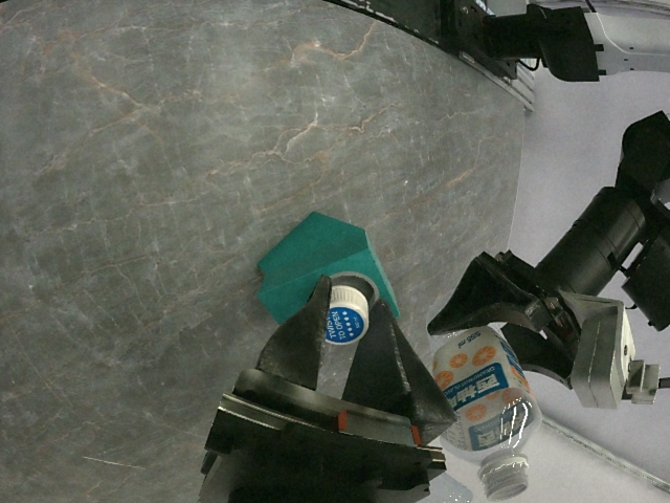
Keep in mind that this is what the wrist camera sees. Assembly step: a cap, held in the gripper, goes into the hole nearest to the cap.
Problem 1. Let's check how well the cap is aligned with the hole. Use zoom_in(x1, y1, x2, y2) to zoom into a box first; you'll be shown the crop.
zoom_in(280, 210, 430, 360)
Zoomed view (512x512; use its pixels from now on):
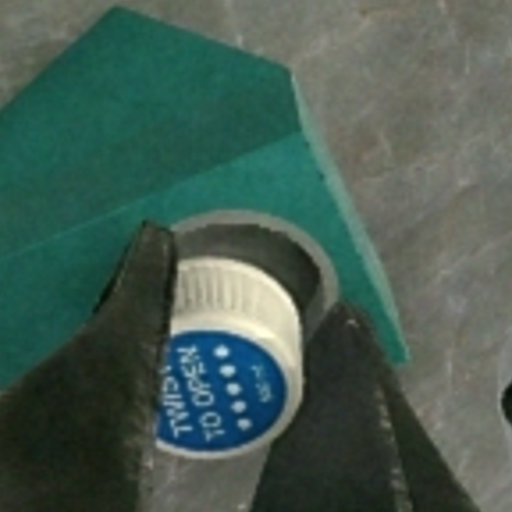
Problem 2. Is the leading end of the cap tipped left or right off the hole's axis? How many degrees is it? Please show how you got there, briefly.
Leading end at [207, 334]
10 mm back along its center line: [207, 371]
If it were straight, that would be at [208, 372]
The difference has a component of 0.9 px left
At about 6.3 px/mm, that's 0.9 / 6.3 = 0.1 mm
Its back end leans asin(0.1 / 10) = 1° that way, so its leading end points right
Answer: 1° right
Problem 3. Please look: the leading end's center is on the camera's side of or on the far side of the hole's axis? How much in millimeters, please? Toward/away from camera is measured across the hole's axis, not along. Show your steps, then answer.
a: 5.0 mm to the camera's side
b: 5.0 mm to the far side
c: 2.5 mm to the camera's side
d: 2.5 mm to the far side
Leading end at [207, 334], hole at [231, 303]
Gap along the axis ≈ 12.3 mm
Pushed straight in, it lands at [207, 292]
Its miss has a component of 11.4 px towards the camera
Scale that way ≈ 4.57 px/mm
Offset = 11.4 / 4.57 = 2.5 mm
Answer: c
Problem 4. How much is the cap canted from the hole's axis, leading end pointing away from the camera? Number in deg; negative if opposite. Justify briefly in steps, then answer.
Leading end at [207, 334]
10 mm back along its center line: [207, 371]
If it were straight, that would be at [208, 372]
The difference has a component of 0.4 px towards the camera
At about 4.83 px/mm, that's 0.4 / 4.83 = 0.1 mm
Its back end leans asin(0.1 / 10) = 1° that way, so its leading end points away from the camera
Answer: +1
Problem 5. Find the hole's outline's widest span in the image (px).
187
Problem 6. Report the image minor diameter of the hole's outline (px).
151
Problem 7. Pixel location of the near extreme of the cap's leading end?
[205, 256]
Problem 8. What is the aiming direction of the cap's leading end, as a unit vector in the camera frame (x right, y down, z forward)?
[0.03, -0.43, 0.90]
